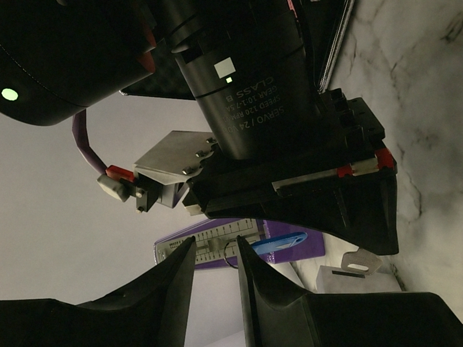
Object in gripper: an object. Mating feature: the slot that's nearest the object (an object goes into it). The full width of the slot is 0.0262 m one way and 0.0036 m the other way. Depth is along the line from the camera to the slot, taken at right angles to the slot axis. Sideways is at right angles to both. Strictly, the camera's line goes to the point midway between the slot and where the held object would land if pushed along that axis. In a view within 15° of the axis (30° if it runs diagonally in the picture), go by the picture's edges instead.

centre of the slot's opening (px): [348, 274]
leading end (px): [355, 271]
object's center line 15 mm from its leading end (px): [362, 259]
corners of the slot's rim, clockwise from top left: [331, 270], [364, 274], [365, 278], [332, 273]
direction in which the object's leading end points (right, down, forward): [-0.04, 0.82, 0.57]
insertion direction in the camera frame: [0.03, 0.84, 0.55]
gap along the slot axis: 22.6 mm
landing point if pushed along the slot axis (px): [347, 288]
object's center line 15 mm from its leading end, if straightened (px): [360, 259]

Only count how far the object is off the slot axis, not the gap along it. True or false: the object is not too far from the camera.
True

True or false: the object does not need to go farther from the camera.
False

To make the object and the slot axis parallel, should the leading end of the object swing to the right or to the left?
right

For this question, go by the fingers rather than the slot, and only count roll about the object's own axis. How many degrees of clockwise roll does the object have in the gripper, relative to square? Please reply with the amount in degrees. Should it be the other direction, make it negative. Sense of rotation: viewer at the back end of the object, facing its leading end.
-1
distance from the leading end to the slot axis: 13.8 mm
